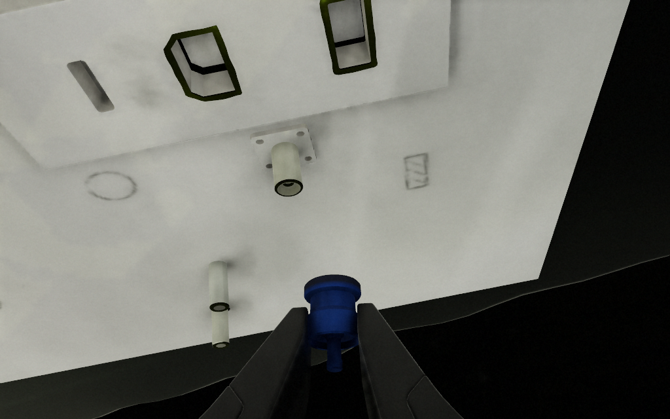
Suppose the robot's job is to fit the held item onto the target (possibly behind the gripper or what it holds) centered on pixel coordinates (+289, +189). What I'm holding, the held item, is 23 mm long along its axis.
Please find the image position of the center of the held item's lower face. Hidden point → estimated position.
(332, 285)
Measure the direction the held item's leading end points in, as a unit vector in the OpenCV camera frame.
[-0.02, -0.84, 0.54]
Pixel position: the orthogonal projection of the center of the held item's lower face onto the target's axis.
(302, 296)
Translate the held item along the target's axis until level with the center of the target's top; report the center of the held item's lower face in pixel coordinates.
(315, 177)
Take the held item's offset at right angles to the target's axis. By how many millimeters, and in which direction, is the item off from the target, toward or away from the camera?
4 mm toward the camera
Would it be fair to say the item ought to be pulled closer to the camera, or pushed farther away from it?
pushed
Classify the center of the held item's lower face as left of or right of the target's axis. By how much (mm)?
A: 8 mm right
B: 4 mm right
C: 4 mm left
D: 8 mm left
A
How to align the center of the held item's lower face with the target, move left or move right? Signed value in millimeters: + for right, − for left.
-8
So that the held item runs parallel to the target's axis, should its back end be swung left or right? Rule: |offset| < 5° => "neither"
Right
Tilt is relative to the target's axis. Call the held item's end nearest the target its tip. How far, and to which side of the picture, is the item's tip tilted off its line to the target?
6.9° to the right
